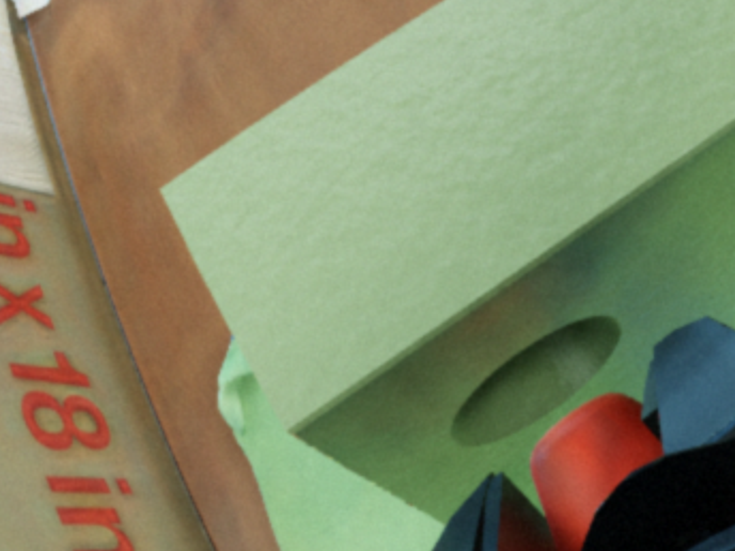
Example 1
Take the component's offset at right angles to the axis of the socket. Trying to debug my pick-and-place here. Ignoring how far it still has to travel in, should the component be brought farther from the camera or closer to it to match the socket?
Farther

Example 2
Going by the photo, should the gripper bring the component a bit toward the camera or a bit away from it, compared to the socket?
A bit away from the camera, 9.6 mm.

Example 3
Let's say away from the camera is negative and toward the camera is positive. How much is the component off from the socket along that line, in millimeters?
+9.6 mm

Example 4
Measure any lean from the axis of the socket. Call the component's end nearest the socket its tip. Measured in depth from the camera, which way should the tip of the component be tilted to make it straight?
Away from the camera

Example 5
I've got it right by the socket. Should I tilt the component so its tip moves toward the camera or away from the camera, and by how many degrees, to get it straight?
Tip away from the camera, 14°

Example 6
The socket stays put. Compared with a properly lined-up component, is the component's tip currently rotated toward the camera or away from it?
The tip is rotated 14° toward the camera.
